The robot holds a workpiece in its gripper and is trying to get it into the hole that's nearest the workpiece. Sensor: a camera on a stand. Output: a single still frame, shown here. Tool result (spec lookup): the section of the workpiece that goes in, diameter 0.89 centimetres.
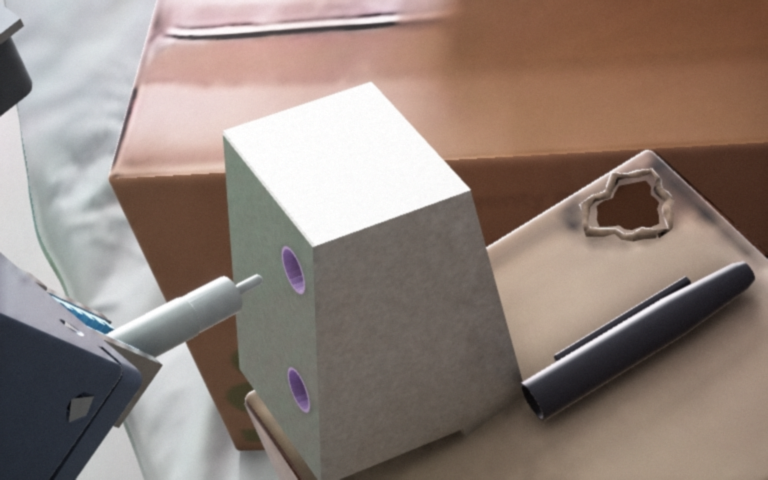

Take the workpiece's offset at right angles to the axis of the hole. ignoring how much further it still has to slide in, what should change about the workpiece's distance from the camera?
make it farther

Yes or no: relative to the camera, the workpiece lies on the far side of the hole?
No

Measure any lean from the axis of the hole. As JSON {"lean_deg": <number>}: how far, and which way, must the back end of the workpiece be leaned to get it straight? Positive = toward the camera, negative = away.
{"lean_deg": -14}

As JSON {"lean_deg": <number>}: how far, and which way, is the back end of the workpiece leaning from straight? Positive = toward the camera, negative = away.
{"lean_deg": 14}

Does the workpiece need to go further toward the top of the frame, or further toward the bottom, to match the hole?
Further toward the bottom

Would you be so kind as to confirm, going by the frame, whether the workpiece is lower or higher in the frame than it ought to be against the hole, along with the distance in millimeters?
Higher, 1 mm

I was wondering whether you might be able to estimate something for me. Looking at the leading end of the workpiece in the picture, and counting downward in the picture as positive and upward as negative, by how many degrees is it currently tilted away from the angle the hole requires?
-7°
